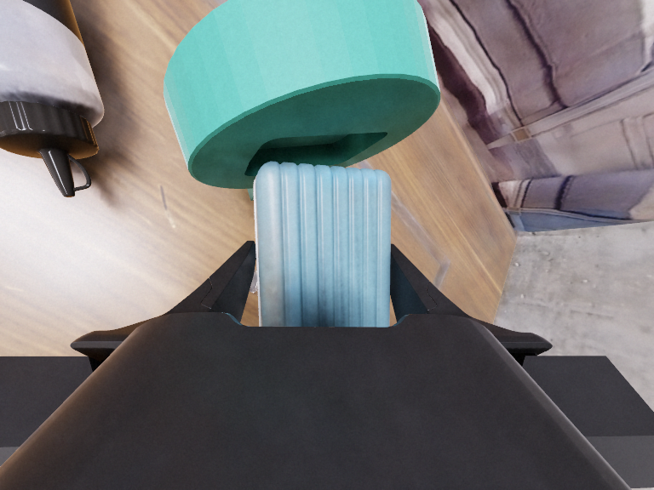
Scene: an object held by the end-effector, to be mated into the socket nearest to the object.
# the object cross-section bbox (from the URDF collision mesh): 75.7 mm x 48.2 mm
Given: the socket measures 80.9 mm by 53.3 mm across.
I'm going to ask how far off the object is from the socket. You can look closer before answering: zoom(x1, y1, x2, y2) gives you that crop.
zoom(110, 90, 460, 440)
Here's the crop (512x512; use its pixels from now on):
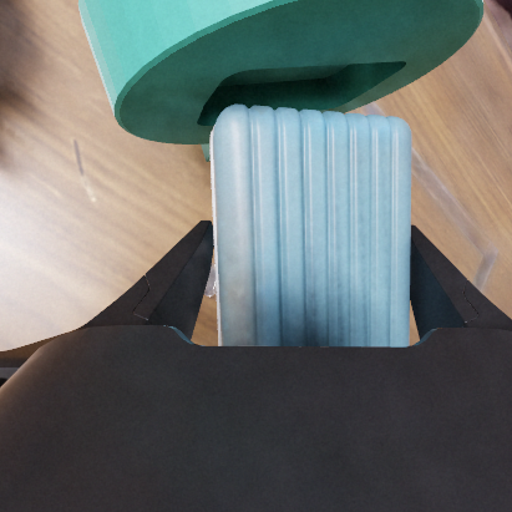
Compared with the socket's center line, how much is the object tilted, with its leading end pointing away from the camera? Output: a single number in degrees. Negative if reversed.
2
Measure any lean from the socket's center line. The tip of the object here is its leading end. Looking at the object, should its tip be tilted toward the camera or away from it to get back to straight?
toward
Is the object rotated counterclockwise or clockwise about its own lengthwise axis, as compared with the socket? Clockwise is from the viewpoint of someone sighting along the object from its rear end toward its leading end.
counterclockwise
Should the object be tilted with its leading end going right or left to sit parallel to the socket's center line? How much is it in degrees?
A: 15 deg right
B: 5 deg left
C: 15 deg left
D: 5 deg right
C
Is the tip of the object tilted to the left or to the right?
The tip is tilted to the right.
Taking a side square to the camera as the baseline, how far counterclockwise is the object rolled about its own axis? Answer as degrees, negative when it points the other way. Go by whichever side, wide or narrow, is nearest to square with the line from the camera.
-18
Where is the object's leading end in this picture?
(306, 119)
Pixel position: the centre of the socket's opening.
(301, 95)
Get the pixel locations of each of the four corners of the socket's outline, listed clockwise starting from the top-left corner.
(223, 71), (416, 60), (341, 107), (191, 128)
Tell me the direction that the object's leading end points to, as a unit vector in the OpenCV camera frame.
[-0.01, -1.00, -0.09]
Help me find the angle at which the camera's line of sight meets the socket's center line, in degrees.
75 deg
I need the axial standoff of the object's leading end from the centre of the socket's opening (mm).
10.5 mm
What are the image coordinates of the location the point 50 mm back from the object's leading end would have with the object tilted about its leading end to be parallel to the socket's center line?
(339, 236)
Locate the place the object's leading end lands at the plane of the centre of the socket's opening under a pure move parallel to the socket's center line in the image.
(299, 93)
